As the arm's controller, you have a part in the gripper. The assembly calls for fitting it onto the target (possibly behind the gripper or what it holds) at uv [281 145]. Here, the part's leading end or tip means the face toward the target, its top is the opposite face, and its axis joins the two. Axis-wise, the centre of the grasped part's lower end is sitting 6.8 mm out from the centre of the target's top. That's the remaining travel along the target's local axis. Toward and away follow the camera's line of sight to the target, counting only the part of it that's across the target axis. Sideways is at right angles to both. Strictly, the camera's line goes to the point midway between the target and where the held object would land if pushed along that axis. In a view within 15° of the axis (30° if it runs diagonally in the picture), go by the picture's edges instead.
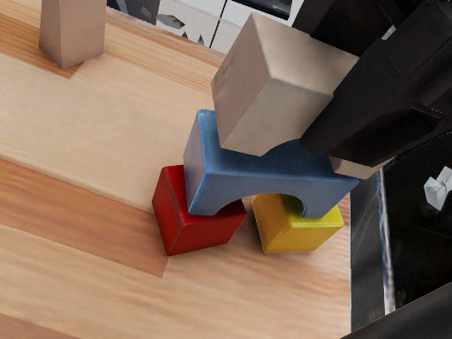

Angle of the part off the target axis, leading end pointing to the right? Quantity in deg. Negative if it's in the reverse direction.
-7

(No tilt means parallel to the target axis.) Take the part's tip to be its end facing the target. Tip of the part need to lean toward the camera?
No

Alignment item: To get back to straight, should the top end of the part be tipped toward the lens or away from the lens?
The top end should be tipped 6° toward the lens.
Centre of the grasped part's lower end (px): [290, 133]
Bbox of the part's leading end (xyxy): [209, 83, 366, 180]
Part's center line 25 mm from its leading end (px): [336, 83]
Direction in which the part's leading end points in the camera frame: [-0.45, 0.57, 0.69]
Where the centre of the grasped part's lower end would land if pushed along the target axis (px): [282, 145]
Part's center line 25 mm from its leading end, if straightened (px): [325, 80]
